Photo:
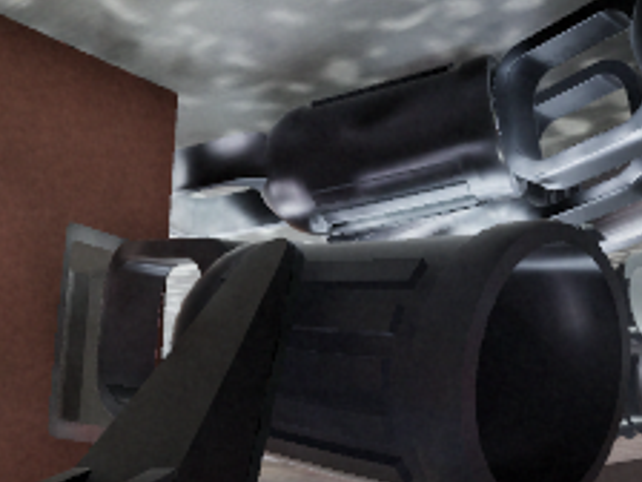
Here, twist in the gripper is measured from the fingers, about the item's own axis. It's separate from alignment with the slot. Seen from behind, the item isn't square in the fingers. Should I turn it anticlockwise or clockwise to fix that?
clockwise

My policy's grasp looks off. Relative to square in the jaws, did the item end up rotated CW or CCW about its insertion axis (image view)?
CCW

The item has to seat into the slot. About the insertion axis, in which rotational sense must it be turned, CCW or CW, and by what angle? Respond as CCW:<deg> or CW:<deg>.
CW:7

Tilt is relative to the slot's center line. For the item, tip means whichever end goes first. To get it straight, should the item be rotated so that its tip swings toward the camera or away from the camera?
Toward the camera

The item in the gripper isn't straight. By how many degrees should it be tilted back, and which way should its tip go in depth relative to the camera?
10°, tip toward the camera

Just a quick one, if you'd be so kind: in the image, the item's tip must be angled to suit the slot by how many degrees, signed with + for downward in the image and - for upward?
+12°
